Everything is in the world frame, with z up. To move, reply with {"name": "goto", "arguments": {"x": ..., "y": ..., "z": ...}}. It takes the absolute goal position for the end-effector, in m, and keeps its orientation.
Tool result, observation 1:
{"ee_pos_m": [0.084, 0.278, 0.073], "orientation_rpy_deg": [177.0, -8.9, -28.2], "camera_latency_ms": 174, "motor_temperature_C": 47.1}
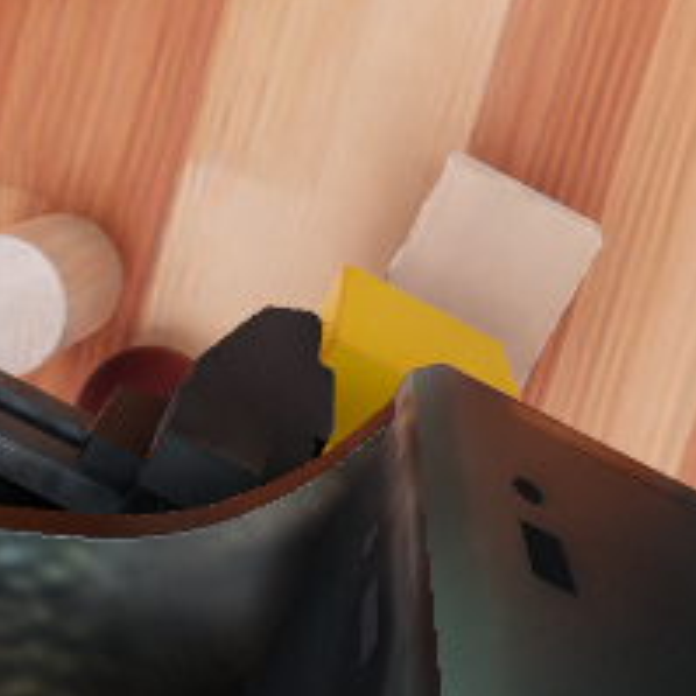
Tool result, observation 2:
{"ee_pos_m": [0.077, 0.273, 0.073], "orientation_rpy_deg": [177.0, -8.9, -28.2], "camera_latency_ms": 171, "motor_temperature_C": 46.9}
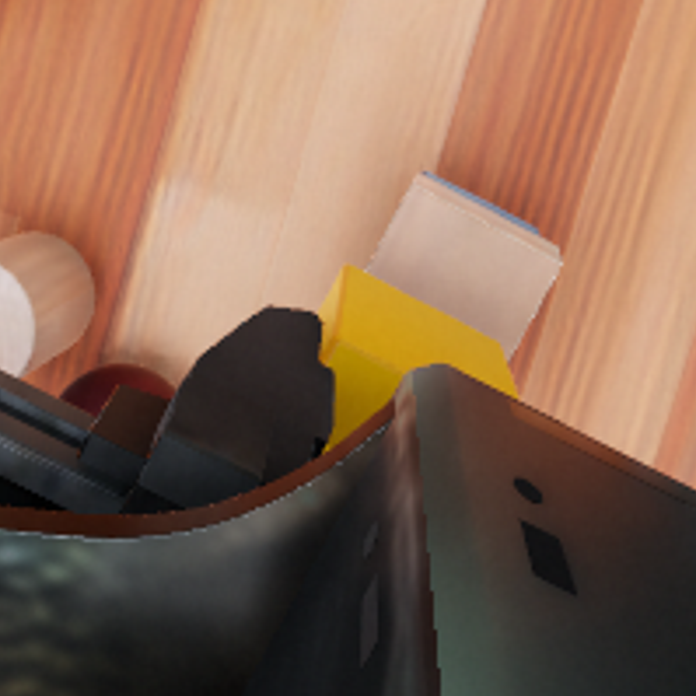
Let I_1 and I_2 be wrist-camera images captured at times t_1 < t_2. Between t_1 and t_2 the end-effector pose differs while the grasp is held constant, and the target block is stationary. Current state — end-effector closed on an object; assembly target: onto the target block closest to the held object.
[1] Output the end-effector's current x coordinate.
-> 0.077 m
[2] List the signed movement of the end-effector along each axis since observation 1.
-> [-0.007, -0.005, 0.000]
